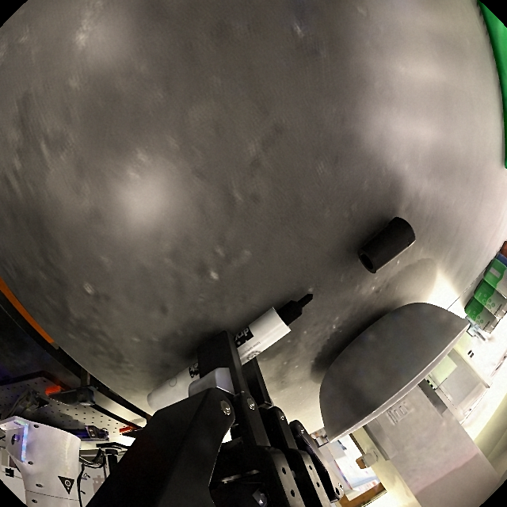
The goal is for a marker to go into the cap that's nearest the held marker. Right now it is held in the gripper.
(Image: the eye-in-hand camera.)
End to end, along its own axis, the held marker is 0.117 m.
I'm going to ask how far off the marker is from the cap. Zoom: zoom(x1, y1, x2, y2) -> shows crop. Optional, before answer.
zoom(230, 210, 410, 390)
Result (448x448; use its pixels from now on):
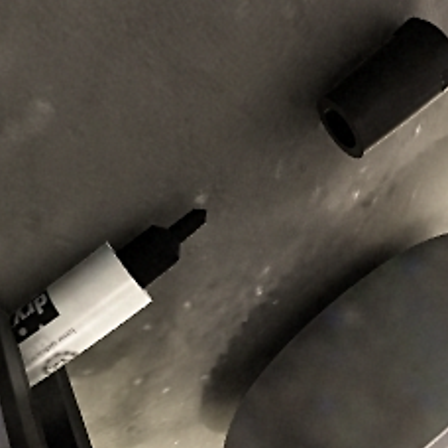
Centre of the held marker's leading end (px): (207, 209)
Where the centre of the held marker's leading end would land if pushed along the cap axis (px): (329, 119)
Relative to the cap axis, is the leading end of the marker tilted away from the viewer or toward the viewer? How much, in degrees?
1° away
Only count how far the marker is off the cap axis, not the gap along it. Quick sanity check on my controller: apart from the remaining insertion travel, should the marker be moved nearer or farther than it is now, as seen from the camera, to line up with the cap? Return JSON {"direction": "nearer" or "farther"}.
{"direction": "nearer"}
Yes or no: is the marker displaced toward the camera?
No
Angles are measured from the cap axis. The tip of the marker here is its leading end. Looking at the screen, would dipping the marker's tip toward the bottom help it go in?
Yes
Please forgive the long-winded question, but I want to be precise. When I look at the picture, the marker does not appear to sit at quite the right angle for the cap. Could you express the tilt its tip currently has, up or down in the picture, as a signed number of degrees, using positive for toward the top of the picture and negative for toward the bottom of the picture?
+5°
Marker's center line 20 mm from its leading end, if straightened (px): (128, 262)
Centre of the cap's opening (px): (339, 128)
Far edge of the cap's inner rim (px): (333, 133)
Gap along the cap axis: 34 mm
